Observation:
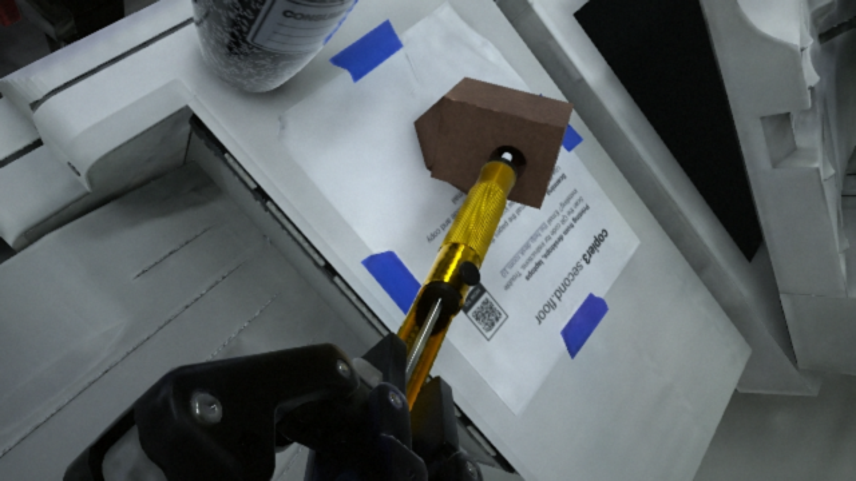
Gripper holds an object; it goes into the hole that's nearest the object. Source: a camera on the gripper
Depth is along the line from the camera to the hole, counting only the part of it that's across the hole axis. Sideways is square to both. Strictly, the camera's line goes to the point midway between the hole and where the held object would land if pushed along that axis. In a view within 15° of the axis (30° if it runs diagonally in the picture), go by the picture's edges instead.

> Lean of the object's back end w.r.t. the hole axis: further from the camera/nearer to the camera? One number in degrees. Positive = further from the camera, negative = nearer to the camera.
6
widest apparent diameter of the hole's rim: 38 px
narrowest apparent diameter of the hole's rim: 35 px
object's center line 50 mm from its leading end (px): (485, 203)
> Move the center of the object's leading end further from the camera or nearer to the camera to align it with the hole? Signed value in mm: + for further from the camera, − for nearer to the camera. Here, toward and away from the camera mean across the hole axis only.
8.5
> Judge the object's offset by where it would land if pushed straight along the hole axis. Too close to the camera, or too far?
Too close.
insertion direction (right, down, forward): [0.33, -0.49, 0.80]
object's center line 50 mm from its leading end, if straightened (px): (485, 193)
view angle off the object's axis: 31°
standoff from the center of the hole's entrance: 9.8 mm
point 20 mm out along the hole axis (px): (499, 177)
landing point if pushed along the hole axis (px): (510, 150)
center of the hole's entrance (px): (507, 163)
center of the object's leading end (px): (507, 156)
